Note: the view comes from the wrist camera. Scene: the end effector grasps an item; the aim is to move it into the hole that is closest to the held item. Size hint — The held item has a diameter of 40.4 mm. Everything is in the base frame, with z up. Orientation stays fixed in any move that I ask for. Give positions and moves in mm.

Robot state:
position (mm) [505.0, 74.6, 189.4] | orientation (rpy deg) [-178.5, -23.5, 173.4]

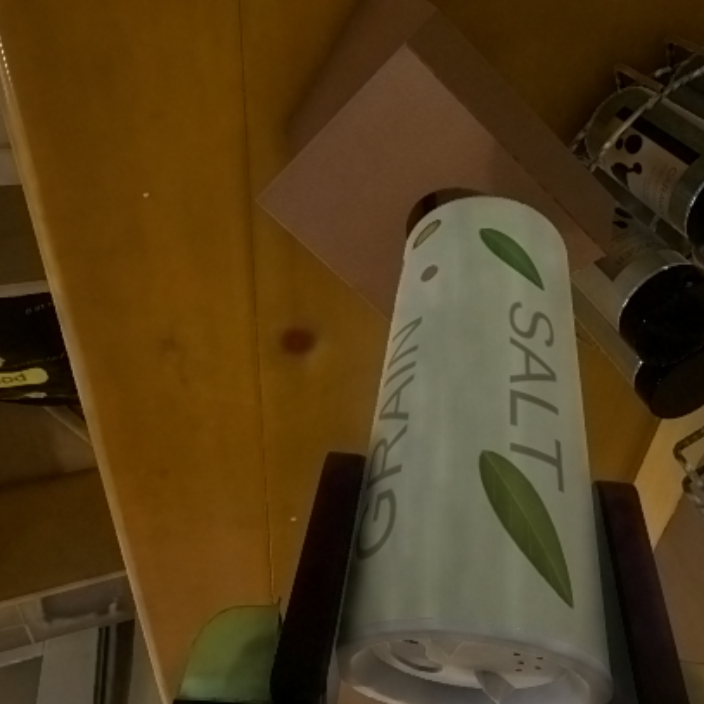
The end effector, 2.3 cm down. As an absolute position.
[505.0, 74.6, 166.4]
